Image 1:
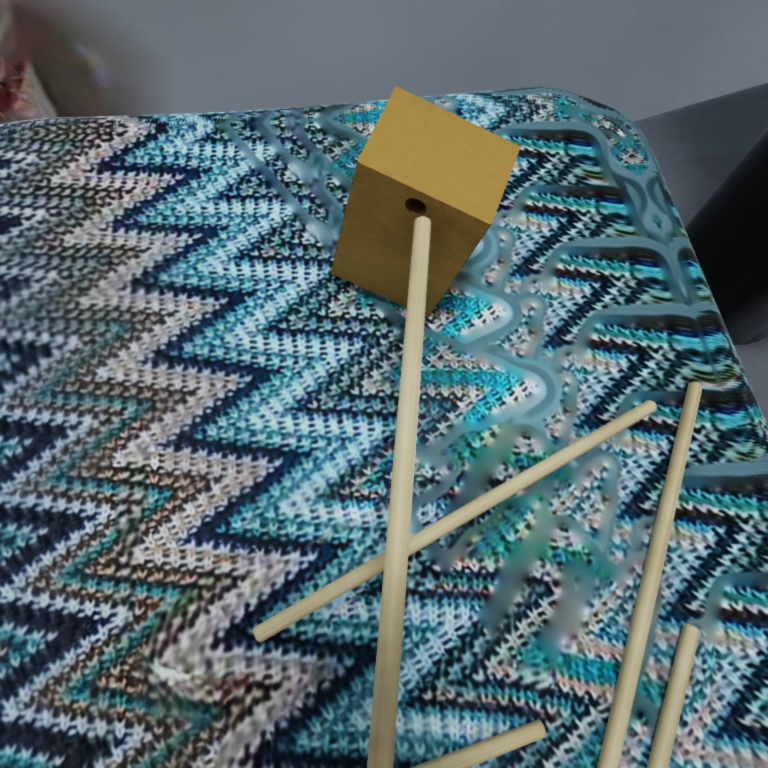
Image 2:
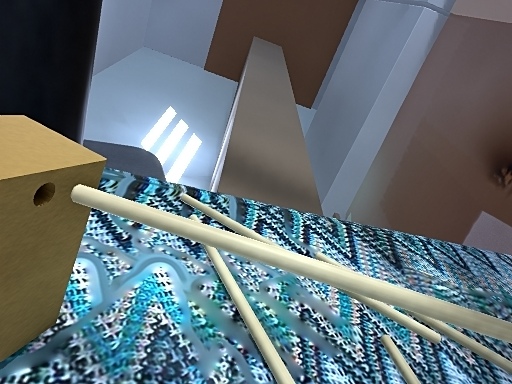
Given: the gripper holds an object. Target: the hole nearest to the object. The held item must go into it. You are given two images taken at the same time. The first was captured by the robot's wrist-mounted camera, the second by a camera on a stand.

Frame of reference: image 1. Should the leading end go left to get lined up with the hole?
yes
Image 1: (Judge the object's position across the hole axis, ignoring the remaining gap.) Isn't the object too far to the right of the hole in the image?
Yes
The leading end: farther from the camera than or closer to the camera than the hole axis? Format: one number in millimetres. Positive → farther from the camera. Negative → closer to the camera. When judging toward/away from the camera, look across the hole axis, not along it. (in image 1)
-3
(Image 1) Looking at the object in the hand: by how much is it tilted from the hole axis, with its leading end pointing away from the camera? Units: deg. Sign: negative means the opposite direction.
+4
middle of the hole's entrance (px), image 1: (415, 206)
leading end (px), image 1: (423, 219)
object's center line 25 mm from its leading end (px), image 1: (418, 278)
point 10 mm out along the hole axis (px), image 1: (406, 227)
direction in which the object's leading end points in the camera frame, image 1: [0.09, -0.91, 0.40]
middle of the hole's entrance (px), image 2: (44, 194)
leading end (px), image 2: (73, 192)
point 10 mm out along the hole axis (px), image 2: (70, 209)
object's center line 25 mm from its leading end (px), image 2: (150, 216)
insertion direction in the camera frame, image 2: [-0.88, -0.45, 0.14]
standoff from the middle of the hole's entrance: 6 mm
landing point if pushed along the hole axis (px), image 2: (57, 183)
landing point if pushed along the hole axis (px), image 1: (428, 206)
